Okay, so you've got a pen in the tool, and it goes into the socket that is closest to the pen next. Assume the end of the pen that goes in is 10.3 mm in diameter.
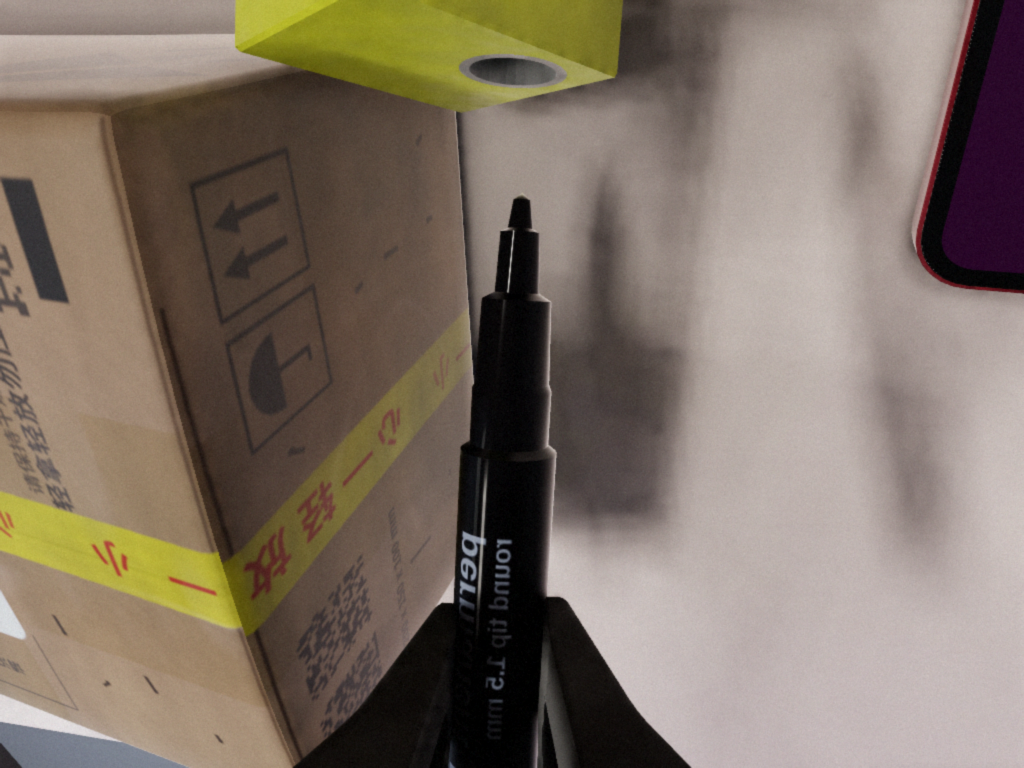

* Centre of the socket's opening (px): (512, 72)
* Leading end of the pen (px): (522, 192)
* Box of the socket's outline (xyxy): [469, 57, 556, 85]
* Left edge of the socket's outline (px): (469, 69)
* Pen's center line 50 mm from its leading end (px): (503, 534)
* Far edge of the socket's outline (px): (512, 85)
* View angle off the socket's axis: 74 deg
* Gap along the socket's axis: 0.0170 m
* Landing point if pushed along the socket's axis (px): (530, 66)
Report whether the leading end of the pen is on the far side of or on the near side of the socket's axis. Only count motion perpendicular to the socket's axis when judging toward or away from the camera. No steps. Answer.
Near side
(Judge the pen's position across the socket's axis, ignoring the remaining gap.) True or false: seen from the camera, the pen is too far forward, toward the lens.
True
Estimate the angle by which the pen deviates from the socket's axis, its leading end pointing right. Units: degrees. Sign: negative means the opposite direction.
-1
